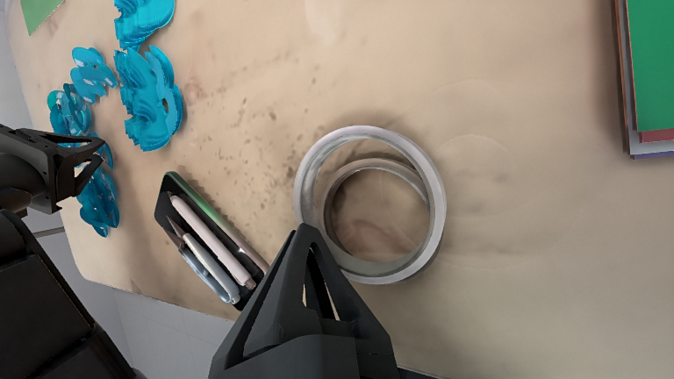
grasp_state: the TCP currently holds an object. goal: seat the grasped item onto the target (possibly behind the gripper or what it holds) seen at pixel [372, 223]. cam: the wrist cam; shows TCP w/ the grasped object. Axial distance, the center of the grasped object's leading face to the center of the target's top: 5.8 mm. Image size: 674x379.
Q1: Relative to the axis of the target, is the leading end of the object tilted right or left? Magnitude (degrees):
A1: 0°
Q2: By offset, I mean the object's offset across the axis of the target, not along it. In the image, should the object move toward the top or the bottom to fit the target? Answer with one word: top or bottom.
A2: bottom
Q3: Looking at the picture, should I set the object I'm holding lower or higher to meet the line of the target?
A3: lower
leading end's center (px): [366, 202]
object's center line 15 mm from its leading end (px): [357, 207]
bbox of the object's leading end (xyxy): [307, 127, 445, 271]
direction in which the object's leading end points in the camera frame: [0.48, -0.15, 0.87]
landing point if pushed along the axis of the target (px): [369, 200]
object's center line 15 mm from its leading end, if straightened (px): [357, 208]
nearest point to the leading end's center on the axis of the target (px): [369, 226]
